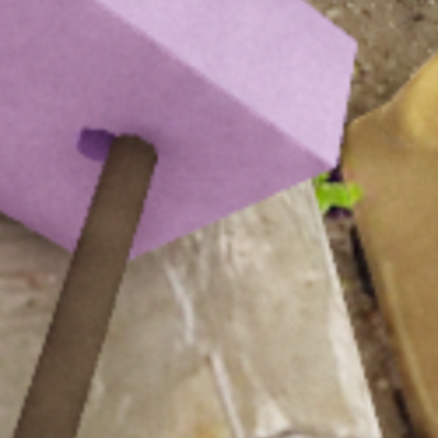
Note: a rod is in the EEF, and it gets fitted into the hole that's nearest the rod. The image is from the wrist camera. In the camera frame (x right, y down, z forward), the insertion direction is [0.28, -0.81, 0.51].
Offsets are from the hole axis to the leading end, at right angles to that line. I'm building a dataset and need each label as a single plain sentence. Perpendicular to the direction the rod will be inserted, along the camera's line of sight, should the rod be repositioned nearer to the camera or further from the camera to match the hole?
It should be repositioned further from the camera.
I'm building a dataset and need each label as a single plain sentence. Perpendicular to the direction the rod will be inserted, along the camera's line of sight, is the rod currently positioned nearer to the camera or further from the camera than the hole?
It is positioned nearer to the camera.
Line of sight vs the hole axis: 56°
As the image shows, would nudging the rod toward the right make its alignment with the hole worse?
Yes
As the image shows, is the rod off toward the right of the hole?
Yes
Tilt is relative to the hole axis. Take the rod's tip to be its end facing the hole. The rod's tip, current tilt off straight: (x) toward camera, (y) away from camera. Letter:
y
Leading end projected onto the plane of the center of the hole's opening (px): [136, 145]
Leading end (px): [134, 149]
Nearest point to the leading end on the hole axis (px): [103, 152]
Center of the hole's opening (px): [104, 147]
